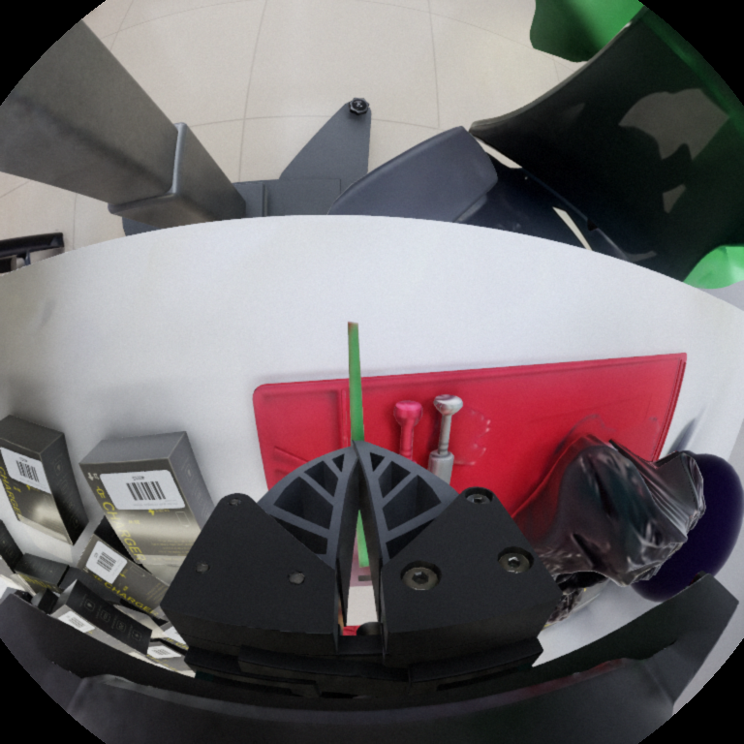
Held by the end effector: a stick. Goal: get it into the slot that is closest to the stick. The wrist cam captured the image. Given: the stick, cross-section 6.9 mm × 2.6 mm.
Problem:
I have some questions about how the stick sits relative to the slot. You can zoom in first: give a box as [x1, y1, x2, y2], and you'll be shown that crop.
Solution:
[320, 510, 420, 610]
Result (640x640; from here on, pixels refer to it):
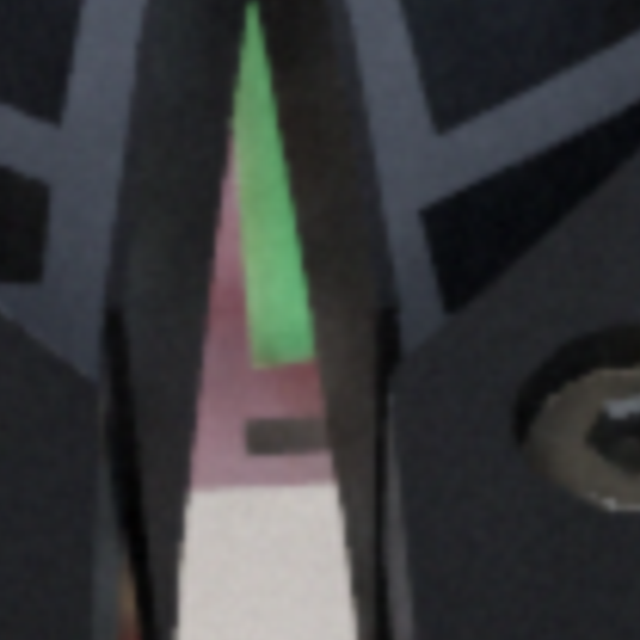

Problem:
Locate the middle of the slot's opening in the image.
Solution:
(294, 435)

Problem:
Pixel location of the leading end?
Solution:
(288, 359)

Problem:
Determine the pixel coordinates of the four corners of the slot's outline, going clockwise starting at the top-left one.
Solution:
(242, 419), (343, 413), (346, 450), (244, 456)

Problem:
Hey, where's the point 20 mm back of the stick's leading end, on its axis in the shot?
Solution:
(278, 213)

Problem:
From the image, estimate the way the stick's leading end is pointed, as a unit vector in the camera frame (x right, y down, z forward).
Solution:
[0.02, 0.94, 0.33]

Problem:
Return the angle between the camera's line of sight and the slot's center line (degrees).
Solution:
35.2

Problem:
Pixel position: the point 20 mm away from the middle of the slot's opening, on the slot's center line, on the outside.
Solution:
(283, 288)

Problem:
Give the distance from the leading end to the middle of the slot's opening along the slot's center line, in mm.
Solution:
2.6

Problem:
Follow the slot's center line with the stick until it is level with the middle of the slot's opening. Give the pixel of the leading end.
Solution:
(290, 377)

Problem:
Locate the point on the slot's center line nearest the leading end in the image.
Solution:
(292, 417)

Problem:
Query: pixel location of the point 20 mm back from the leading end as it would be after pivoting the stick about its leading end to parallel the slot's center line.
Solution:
(277, 206)

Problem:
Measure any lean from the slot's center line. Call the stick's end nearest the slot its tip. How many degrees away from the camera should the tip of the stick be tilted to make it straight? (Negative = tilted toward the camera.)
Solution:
-2.0°

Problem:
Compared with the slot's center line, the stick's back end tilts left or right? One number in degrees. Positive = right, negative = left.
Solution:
0.1

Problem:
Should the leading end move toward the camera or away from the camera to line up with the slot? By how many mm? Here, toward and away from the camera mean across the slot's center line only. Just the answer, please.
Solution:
6.2 mm toward

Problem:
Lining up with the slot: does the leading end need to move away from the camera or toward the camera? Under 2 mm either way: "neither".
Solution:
toward

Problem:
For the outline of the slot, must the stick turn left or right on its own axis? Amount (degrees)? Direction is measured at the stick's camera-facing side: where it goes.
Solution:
0.6° right
